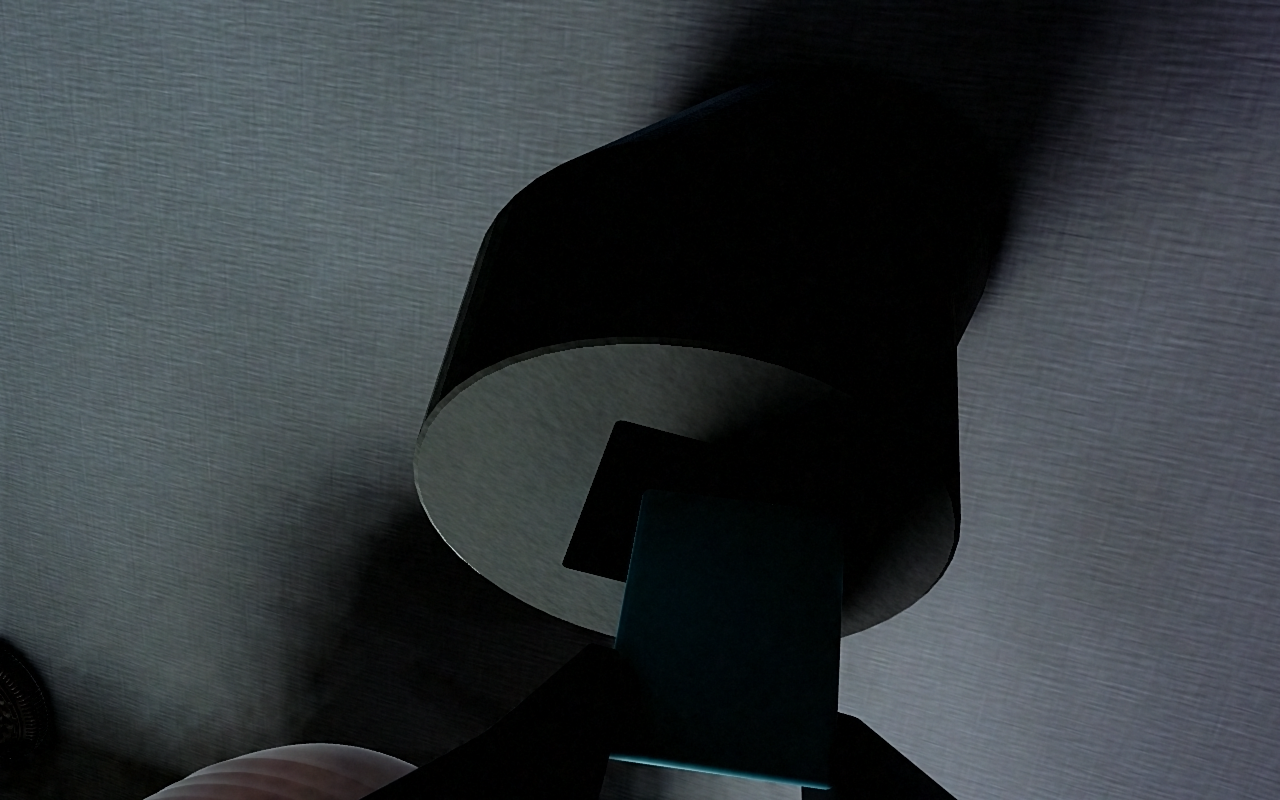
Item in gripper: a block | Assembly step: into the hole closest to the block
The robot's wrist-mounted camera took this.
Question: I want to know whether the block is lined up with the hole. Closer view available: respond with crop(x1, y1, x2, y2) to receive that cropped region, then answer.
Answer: crop(440, 190, 1050, 800)
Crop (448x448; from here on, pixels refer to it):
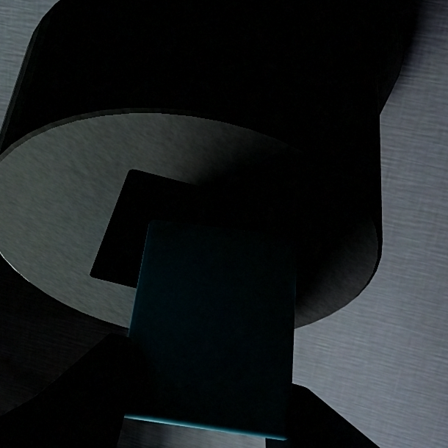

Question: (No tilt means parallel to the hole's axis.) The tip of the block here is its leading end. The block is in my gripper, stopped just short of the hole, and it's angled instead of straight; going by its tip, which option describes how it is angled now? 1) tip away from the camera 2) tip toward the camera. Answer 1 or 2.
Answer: 1

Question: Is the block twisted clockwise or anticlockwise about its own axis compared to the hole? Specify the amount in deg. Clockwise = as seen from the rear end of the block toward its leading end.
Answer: Anticlockwise, 13°

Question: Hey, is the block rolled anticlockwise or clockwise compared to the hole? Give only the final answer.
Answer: Anticlockwise

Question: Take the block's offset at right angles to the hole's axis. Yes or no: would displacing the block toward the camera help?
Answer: Yes

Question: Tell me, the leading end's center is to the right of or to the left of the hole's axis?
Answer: Right

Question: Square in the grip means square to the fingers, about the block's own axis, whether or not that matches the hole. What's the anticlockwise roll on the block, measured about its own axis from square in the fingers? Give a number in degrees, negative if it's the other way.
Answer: 14

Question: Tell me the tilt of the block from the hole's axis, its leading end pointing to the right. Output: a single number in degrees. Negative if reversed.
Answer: 0

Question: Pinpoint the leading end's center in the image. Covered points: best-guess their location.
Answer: [216, 285]

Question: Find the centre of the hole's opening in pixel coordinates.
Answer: [176, 244]

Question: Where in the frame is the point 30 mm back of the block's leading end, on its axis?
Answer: [200, 420]

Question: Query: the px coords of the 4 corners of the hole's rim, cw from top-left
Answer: [129, 168], [278, 207], [214, 307], [88, 276]

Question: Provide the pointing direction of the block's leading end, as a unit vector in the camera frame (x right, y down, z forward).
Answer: [0.15, -0.73, 0.67]

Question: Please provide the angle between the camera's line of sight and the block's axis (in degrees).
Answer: 56°

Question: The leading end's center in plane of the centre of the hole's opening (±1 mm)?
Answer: No

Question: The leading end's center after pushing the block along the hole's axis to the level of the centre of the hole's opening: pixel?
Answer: [218, 268]
